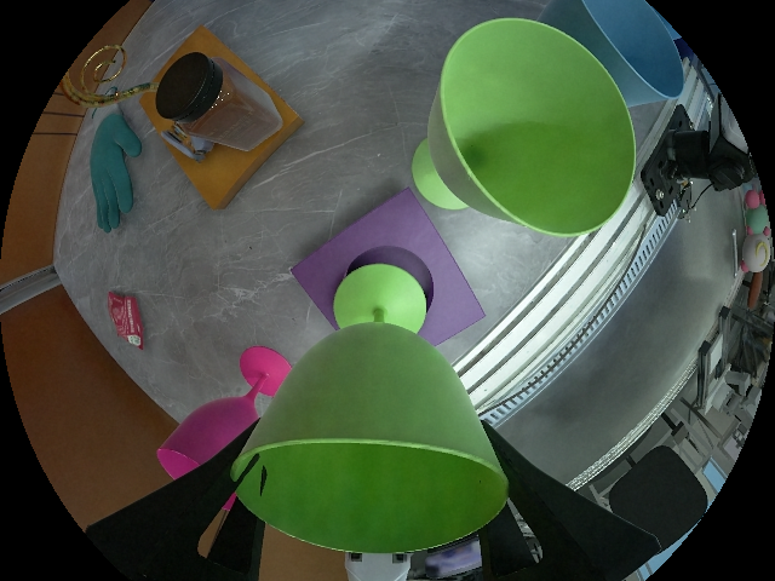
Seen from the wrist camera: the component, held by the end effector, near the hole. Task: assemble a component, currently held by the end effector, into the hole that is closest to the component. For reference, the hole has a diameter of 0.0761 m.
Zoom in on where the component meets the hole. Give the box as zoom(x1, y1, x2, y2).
zoom(170, 151, 600, 581)
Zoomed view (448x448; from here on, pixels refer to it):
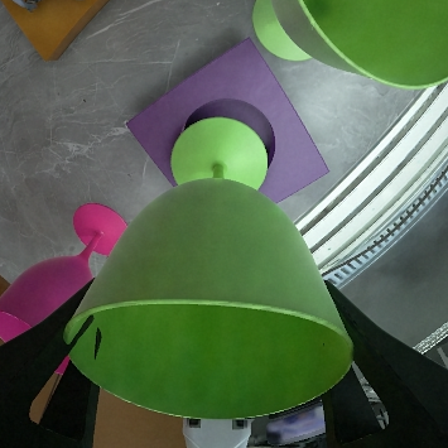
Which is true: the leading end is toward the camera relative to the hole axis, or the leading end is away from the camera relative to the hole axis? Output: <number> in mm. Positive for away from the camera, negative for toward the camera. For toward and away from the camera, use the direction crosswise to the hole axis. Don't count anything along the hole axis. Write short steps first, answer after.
Leading end at (219, 164), hole at (227, 146)
Gap along the axis ≈ 8.3 mm
Pushed straight in, it lands at (219, 160)
Its miss has a component of 14.4 px away from the camera
Scale that way ≈ 1.18 px/mm
Offset = 14.4 / 1.18 = 12.2 mm
So: 12.2
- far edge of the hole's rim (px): (224, 189)
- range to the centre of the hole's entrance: 21.9 cm
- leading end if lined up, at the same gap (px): (227, 150)
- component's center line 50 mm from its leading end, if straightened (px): (216, 195)
